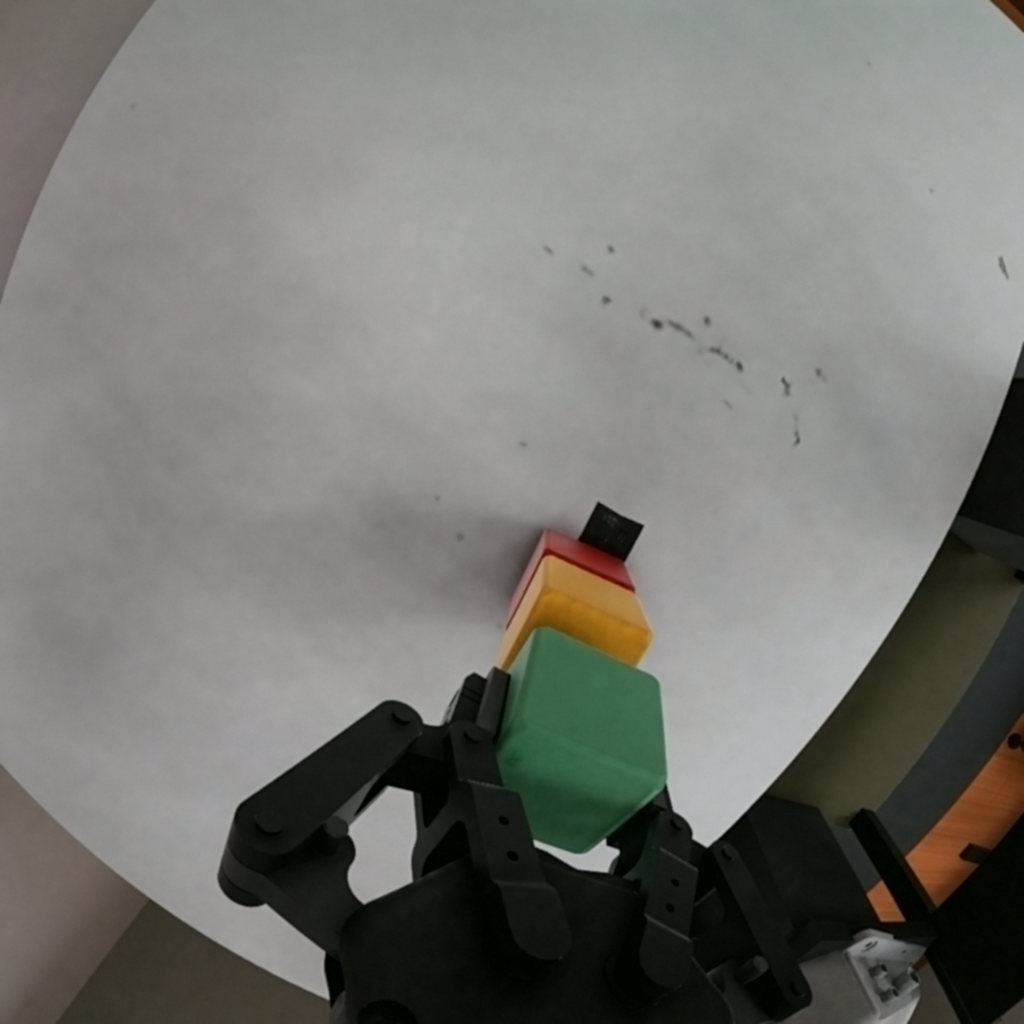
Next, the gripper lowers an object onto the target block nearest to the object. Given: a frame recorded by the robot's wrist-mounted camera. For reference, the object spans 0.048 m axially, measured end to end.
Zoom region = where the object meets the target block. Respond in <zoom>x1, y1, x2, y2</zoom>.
<zoom>380, 510, 720, 850</zoom>
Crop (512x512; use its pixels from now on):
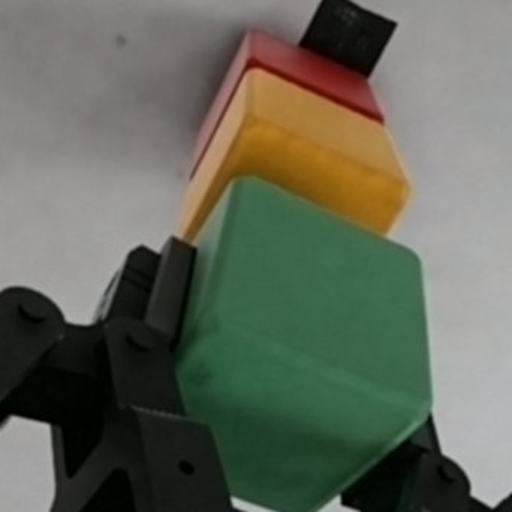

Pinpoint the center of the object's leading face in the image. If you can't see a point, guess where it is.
(284, 279)

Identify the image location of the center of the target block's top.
(290, 232)

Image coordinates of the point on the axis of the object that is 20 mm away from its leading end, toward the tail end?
(276, 338)

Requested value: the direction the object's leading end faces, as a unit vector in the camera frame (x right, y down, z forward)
[0.17, -0.36, 0.92]

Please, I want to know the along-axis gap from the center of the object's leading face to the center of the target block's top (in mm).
18.3

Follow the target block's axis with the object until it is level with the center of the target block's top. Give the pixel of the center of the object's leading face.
(282, 242)

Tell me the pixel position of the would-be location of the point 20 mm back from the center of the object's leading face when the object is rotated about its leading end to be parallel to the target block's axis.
(285, 326)

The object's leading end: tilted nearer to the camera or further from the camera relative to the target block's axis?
nearer

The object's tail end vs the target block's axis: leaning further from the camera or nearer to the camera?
further

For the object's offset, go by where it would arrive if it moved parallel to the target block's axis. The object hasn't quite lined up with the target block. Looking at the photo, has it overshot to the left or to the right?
It has overshot to the left.

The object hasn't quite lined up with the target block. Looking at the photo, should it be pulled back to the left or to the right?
It should be pulled back to the right.

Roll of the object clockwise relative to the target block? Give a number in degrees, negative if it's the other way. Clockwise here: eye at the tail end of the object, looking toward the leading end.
+1.8

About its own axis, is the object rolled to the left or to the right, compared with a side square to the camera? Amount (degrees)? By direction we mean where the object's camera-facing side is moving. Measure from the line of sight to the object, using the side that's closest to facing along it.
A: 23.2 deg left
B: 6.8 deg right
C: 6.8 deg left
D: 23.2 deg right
D

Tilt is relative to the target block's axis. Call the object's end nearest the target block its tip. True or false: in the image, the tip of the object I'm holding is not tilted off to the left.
True

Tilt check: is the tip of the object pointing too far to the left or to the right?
right

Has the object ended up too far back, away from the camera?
Yes

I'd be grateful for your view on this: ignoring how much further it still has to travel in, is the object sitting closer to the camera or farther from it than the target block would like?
farther

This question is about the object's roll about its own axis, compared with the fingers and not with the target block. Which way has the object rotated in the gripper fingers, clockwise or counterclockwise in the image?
Counterclockwise

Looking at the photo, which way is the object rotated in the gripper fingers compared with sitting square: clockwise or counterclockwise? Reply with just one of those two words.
counterclockwise
